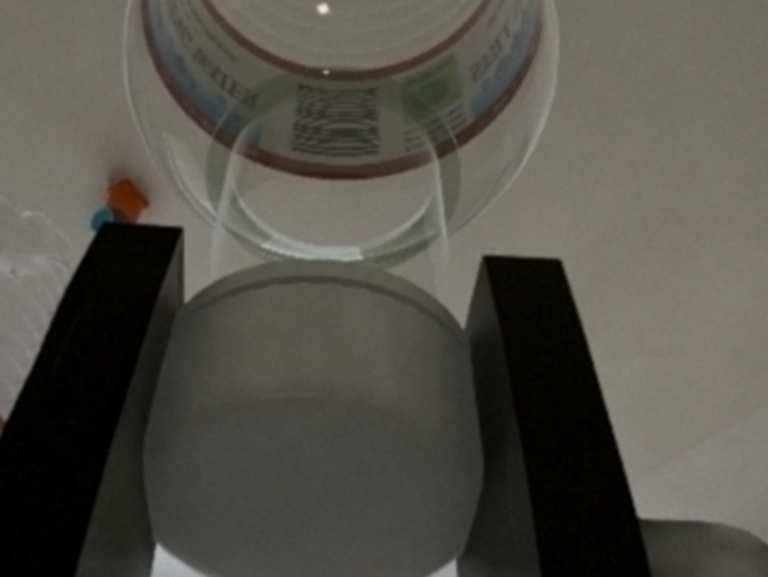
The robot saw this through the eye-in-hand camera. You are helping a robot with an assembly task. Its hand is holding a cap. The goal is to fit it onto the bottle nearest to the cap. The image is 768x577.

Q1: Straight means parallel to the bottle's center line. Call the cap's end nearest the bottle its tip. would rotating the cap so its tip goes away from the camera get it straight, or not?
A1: no

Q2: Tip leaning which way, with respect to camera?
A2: Away from the camera.

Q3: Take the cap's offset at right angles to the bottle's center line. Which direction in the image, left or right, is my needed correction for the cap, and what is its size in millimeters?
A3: Right, 0.7 mm

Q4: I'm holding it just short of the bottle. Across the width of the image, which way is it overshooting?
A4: To the left.

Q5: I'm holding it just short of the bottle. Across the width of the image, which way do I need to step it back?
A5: To the right.
